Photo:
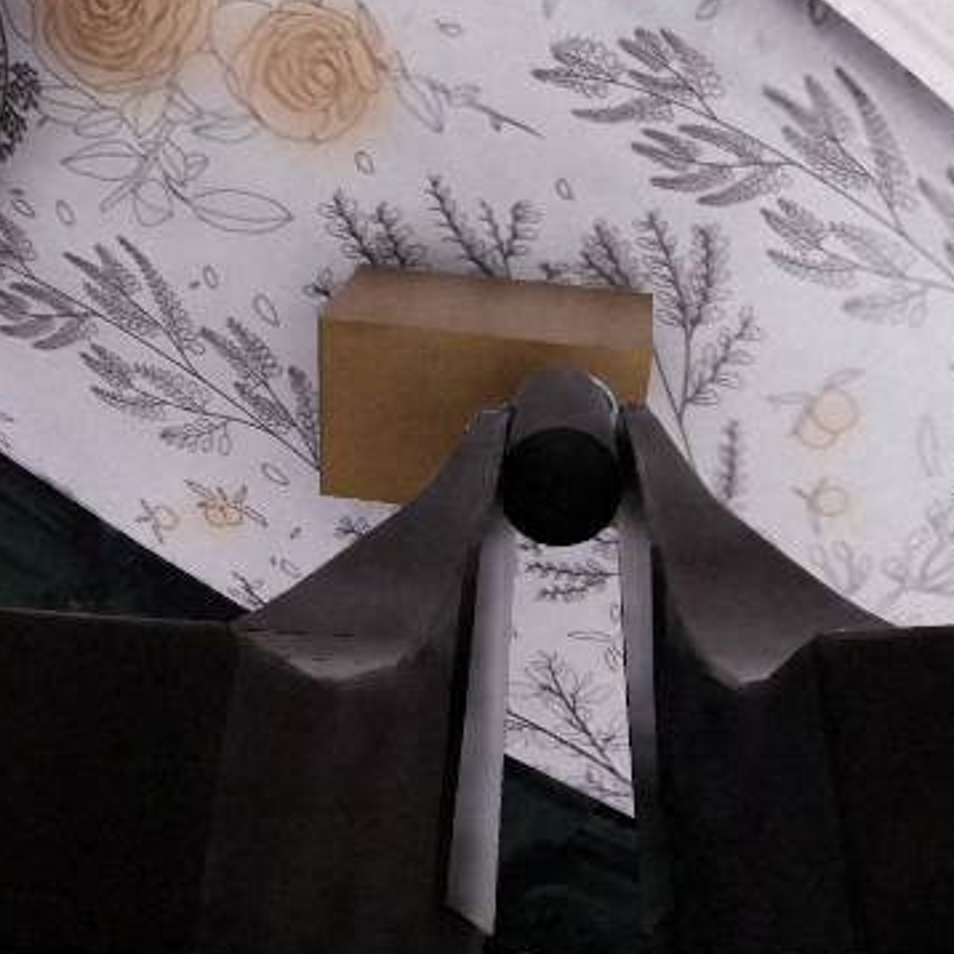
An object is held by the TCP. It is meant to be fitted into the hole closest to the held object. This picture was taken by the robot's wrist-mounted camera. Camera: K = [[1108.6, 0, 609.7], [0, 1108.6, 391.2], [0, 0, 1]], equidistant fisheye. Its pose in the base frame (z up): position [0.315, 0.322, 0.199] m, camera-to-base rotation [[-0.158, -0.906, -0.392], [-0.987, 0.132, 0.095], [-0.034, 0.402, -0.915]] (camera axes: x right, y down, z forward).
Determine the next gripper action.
Swing the object's back end 3° left and 12° away from the camera, pivoting on its leading end. Move the object 1 mm right and 9 mm away from the camera. Then slide it straight in.
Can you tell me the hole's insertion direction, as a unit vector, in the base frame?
[0.00, 0.00, -1.00]
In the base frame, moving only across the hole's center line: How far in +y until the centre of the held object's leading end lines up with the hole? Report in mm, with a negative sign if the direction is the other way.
1
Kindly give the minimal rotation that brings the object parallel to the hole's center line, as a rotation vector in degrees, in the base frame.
[-6, -10, 0]
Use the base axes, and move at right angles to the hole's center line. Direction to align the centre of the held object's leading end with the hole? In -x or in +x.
-x
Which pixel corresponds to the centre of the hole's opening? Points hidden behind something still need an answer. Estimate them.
(568, 417)
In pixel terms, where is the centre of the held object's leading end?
(559, 415)
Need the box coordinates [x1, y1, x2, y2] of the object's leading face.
[509, 367, 608, 463]
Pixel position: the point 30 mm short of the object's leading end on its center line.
(559, 473)
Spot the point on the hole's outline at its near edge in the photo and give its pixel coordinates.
(576, 374)
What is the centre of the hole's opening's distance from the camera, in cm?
18.7 cm
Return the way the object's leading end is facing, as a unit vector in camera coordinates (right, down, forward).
[-0.05, -0.22, 0.97]
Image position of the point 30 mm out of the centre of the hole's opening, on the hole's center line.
(554, 504)
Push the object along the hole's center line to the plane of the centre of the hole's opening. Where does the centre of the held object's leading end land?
(568, 368)
